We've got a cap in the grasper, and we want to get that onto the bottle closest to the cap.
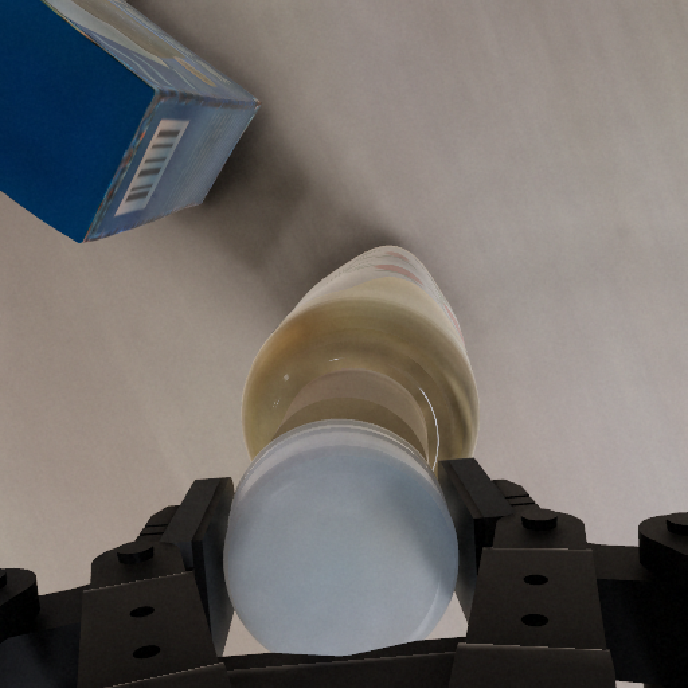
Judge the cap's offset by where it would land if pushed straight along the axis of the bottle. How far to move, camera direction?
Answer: 2.2 mm toward the camera.
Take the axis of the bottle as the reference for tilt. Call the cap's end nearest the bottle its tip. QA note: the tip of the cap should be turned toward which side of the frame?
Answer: Right
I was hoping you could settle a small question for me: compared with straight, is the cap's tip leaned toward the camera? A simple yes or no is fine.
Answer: No
